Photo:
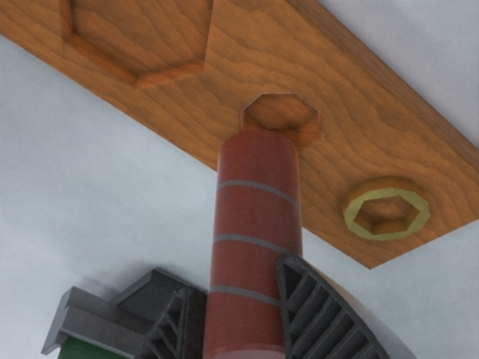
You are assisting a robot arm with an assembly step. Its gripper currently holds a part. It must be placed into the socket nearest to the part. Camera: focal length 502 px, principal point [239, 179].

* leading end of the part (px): [258, 154]
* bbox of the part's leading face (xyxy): [218, 126, 297, 179]
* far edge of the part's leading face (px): [256, 179]
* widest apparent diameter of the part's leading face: 79 px
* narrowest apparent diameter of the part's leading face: 52 px
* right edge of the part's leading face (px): [297, 155]
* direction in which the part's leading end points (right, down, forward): [0.03, -0.78, 0.63]
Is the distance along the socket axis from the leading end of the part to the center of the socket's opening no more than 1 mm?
no
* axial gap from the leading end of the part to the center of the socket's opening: 16.5 mm
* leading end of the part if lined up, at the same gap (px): [278, 161]
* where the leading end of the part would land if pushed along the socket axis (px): [261, 119]
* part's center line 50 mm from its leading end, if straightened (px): [244, 300]
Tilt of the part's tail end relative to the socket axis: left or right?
right
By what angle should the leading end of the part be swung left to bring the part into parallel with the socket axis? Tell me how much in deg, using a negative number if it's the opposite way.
-3
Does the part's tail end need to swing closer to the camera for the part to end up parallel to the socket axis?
yes
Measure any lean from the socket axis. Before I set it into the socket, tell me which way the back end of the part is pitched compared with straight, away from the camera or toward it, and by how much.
Away from the camera by 4°
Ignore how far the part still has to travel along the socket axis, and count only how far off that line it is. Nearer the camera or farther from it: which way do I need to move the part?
Farther from it.
